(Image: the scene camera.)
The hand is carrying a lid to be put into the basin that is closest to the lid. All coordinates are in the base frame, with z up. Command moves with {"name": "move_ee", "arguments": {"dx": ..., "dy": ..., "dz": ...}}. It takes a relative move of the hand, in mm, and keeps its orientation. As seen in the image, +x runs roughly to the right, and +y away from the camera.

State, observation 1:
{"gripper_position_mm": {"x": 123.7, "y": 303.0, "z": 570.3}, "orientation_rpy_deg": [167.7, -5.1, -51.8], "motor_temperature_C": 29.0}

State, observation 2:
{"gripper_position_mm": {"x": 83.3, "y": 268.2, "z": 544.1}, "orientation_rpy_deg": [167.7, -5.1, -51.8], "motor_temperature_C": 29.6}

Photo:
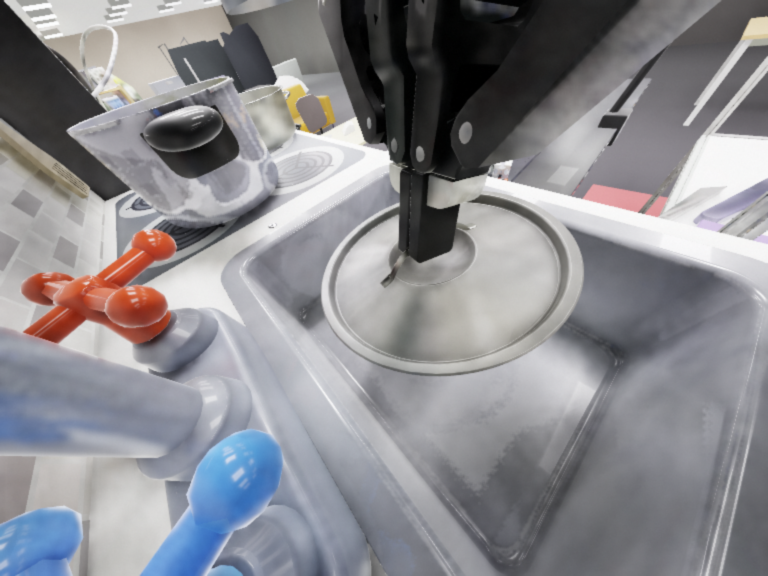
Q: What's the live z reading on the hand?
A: 544.1

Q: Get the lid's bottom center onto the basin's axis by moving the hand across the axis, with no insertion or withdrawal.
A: {"name": "move_ee", "arguments": {"dx": -2.3, "dy": 0.5, "dz": 0.0}}

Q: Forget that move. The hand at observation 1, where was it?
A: {"x": 123.7, "y": 303.0, "z": 570.3}

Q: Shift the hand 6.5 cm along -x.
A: {"name": "move_ee", "arguments": {"dx": -65.0, "dy": 0.0, "dz": 0.0}}
